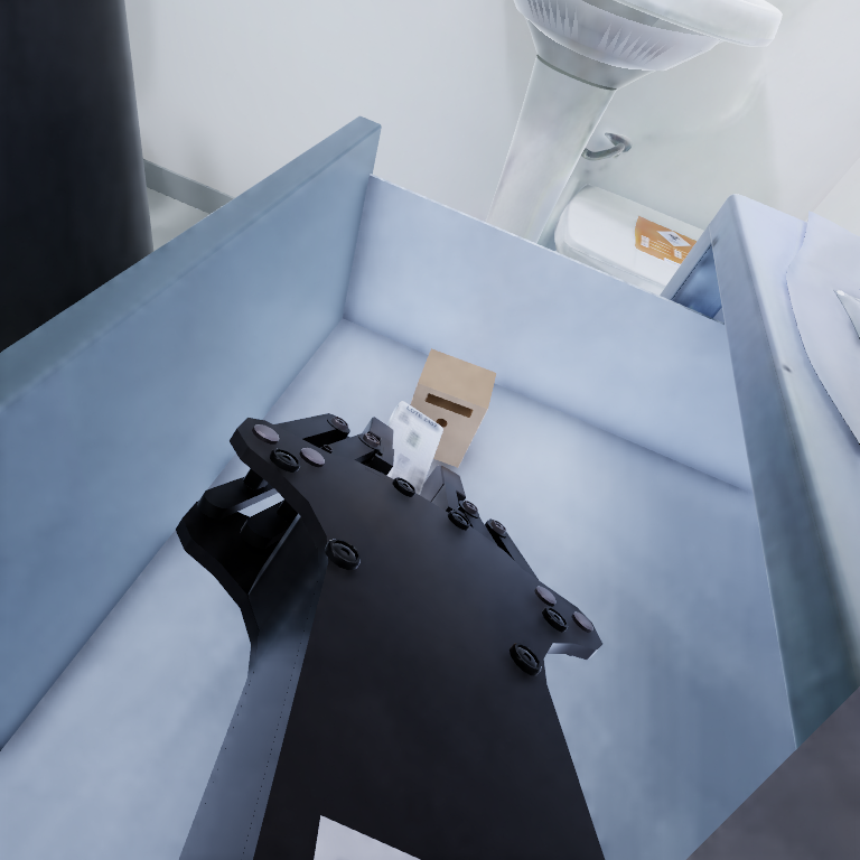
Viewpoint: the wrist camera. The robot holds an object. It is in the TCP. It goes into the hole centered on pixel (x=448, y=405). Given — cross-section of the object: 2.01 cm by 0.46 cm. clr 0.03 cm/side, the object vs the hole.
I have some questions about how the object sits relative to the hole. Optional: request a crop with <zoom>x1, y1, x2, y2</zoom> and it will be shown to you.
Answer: <zoom>370, 290, 590, 510</zoom>
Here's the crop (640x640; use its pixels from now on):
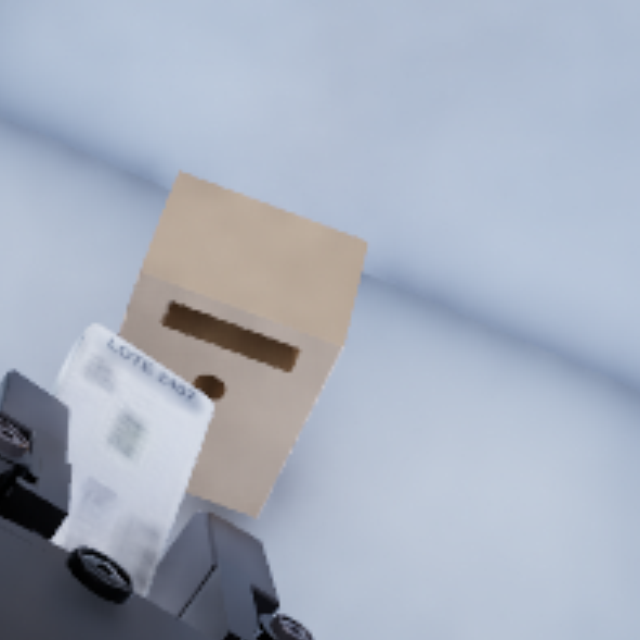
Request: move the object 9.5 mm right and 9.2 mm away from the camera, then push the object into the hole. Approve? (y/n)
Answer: No. Swing the object's back end 6° away from the camera, pivoting on its leading end. Turn it 15° counterclockwise, as seen from its back end. Then make that move, and push it straight in.
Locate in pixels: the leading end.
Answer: (147, 370)
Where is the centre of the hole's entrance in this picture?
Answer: (230, 336)
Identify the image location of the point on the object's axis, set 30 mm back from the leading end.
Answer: (84, 518)
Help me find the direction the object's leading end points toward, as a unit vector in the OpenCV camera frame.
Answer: [0.23, -0.60, 0.77]
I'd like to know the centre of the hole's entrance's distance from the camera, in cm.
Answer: 23.0 cm
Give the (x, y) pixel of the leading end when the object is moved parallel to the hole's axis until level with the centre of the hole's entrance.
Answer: (183, 270)
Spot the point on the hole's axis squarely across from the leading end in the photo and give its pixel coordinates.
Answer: (198, 438)
